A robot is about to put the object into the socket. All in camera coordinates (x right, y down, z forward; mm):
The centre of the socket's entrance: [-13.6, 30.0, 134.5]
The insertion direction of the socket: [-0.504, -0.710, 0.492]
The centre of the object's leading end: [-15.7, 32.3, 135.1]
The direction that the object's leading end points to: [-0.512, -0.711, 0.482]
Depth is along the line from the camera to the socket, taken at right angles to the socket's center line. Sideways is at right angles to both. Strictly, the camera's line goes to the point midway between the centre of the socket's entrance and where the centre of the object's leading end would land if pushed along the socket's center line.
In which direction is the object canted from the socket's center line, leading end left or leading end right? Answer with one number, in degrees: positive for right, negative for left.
-0.5
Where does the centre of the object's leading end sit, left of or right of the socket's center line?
Left
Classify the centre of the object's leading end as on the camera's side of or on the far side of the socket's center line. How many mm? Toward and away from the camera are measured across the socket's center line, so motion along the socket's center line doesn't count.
1.5 mm to the far side
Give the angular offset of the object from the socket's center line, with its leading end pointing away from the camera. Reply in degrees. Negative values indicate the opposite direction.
-0.6
